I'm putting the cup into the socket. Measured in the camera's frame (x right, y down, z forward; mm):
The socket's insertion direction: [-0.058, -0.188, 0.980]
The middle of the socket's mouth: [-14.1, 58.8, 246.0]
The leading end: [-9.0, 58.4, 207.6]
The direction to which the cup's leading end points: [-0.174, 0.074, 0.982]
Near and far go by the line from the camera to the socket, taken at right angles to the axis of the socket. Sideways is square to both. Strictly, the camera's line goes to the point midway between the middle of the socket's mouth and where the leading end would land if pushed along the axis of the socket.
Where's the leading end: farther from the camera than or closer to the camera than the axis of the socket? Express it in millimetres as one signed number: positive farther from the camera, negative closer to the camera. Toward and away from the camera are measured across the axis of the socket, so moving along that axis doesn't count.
-8

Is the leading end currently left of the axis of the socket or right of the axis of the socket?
Right

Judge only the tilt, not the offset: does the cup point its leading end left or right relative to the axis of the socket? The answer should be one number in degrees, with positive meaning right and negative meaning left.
-7.0

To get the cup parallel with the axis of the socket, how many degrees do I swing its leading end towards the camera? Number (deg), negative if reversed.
15.0
